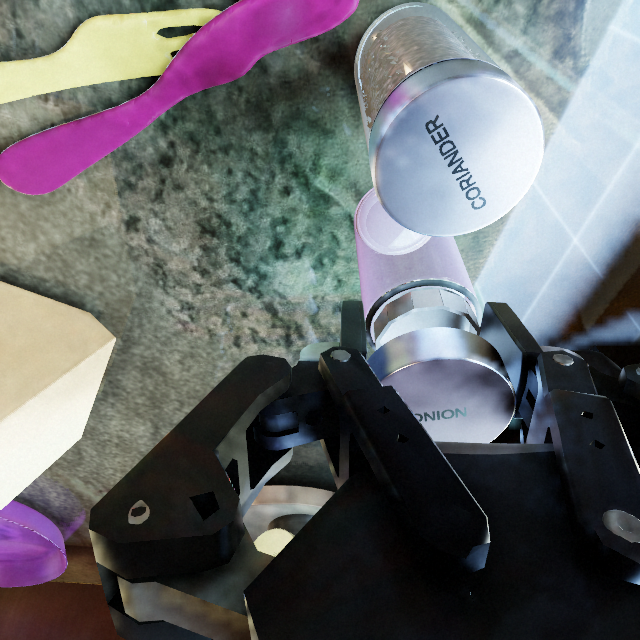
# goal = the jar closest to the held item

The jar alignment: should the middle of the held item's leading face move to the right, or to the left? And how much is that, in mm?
right, 1.7 mm
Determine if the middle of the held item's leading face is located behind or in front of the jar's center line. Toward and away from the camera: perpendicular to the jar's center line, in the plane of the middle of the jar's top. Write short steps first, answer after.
Leading end at (430, 382), jar at (427, 345)
Gap along the axis ≈ 25.2 mm
Pushed straight on, it lands at (417, 326)
Its miss has a component of 21.2 px toward the viewer
Scale that way ≈ 2.01 px/mm
Offset = 21.2 / 2.01 = 10.5 mm
Final answer: in front
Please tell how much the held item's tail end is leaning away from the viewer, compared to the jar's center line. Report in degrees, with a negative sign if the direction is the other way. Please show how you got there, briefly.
If it were straight, the held item would be seen about 51° from end-on
It's seen about 46° from end-on
Its tail end leans 51 - 46 = 5° toward the viewer, so its leading end points away from the viewer
Final answer: -5
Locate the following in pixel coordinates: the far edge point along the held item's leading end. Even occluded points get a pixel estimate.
(441, 427)
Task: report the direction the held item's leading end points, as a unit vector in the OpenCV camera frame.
[0.02, -0.61, 0.79]
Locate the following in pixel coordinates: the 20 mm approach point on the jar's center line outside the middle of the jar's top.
(437, 389)
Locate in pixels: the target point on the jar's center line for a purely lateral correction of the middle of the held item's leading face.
(440, 402)
